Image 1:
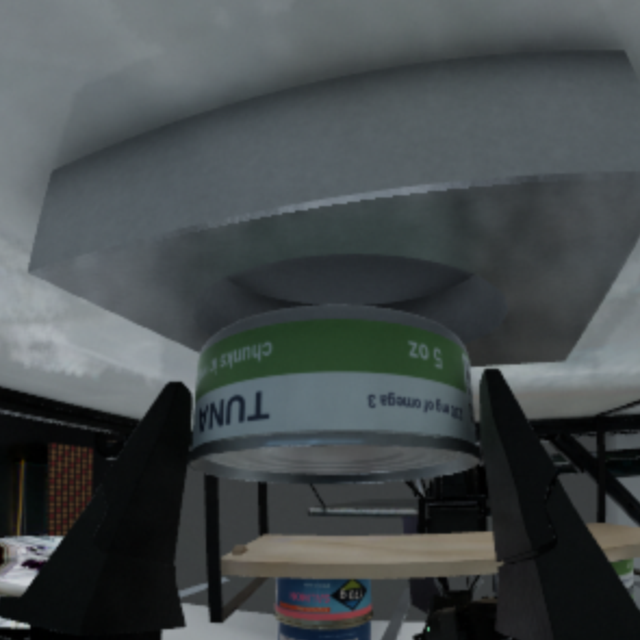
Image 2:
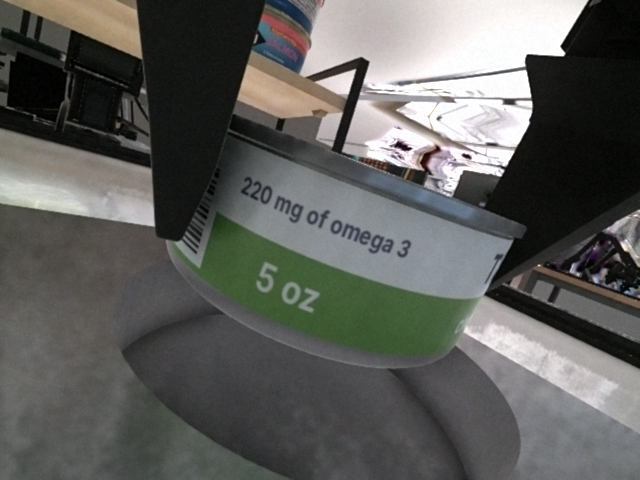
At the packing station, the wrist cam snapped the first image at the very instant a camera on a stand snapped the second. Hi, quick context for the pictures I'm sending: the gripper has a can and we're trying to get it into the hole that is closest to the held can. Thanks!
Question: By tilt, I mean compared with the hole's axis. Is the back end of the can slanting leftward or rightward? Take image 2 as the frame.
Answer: It slants rightward.

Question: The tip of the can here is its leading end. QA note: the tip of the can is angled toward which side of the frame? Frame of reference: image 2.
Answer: Left

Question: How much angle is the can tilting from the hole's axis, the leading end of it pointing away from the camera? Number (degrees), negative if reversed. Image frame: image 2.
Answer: 5

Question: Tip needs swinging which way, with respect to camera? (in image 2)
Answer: Toward the camera.

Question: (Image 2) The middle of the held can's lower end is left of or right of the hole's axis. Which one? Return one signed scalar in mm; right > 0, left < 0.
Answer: -6.2

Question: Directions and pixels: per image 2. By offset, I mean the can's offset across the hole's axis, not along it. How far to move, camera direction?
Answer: 20.6 mm toward the camera.

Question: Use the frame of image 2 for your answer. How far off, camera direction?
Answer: 20.6 mm too far from the camera.
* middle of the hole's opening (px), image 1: (350, 323)
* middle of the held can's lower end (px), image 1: (333, 358)
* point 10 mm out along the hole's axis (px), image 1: (350, 358)
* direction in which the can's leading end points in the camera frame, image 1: [-0.01, -0.96, 0.29]
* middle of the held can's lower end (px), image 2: (313, 276)
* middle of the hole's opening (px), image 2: (322, 323)
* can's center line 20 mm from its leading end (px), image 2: (338, 213)
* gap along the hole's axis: 4.6 mm
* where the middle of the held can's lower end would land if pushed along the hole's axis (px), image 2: (308, 290)
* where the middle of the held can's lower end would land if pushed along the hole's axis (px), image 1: (333, 344)
